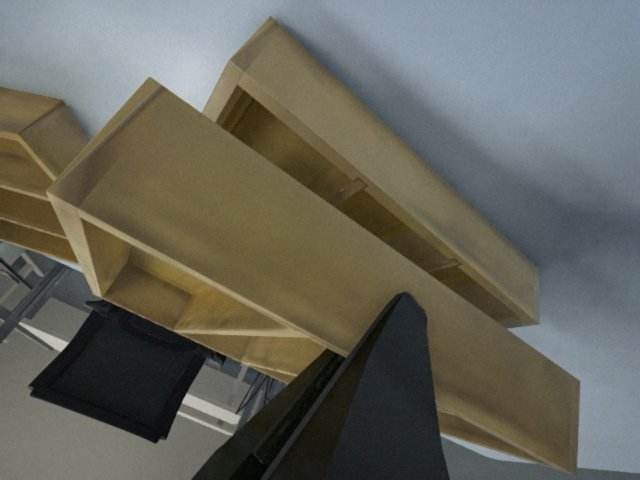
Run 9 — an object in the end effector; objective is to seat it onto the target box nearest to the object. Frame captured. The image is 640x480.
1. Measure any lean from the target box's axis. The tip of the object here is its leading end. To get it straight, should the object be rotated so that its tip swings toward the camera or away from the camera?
Away from the camera
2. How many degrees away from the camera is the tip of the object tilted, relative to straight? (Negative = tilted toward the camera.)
-8°
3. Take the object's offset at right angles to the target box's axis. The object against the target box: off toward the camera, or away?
toward the camera
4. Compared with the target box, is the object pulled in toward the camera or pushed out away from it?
Pulled in
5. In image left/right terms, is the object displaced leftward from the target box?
No
